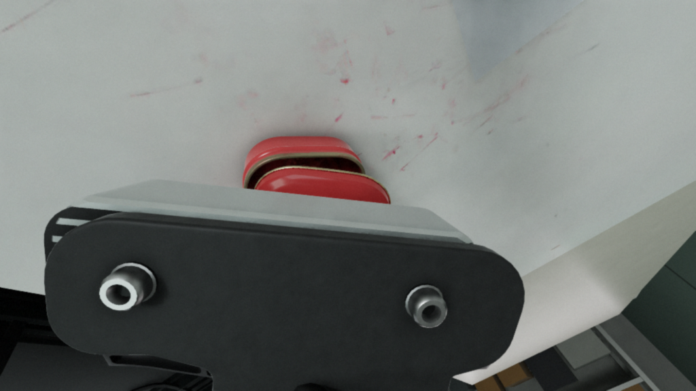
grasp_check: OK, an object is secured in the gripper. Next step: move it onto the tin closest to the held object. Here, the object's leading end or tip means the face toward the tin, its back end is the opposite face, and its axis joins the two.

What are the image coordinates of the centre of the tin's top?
x=304, y=228
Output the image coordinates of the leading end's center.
x=317, y=246
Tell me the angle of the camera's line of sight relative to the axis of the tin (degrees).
50°
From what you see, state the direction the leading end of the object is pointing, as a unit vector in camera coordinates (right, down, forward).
[-0.03, -0.63, 0.78]
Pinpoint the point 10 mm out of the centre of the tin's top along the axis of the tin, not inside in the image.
x=307, y=238
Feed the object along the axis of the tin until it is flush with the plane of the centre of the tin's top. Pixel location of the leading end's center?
x=312, y=227
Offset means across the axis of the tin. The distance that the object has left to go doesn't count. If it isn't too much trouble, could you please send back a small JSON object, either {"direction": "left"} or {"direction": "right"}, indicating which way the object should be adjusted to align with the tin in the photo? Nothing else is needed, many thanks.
{"direction": "left"}
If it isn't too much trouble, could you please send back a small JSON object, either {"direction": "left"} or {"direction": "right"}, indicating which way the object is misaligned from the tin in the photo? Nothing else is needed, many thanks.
{"direction": "right"}
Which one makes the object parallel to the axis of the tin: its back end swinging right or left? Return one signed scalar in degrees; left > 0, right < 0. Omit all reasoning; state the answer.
-15
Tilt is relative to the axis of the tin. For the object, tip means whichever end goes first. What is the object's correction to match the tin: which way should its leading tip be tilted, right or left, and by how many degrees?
Left, 15 degrees
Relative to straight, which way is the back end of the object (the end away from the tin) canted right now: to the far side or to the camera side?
Camera side
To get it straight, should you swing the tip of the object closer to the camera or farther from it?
closer
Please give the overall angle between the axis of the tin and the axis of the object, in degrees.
16°
